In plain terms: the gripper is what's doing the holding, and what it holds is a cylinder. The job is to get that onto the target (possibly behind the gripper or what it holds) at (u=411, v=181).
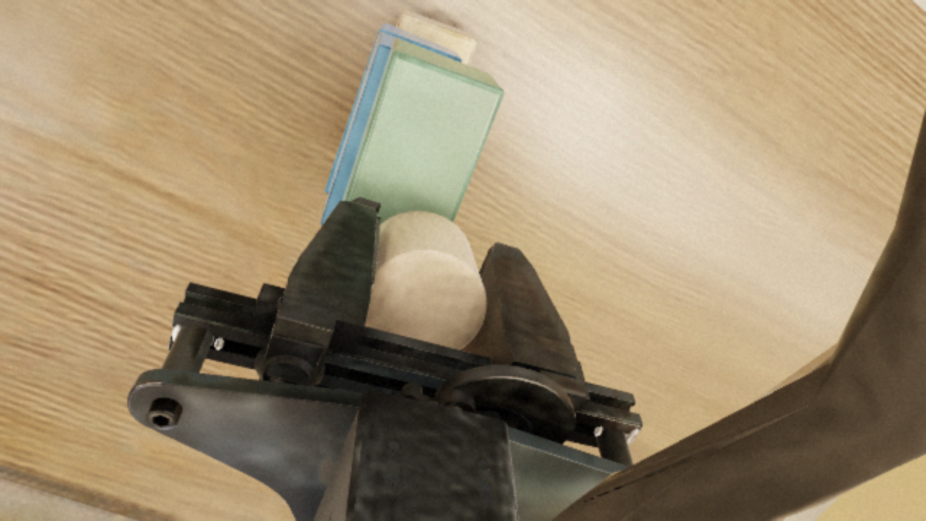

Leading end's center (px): (418, 261)
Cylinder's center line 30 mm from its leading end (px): (424, 307)
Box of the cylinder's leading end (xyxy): [362, 210, 471, 310]
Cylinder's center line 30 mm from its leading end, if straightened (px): (421, 314)
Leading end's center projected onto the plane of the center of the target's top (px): (417, 259)
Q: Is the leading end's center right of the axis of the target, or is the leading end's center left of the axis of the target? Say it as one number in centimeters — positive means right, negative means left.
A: 0.03
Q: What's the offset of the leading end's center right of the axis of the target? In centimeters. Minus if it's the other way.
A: 0.03
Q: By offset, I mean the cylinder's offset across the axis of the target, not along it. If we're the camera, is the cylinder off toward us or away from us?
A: away from us
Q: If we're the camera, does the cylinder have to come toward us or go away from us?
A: toward us
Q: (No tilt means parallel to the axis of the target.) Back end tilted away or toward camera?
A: toward
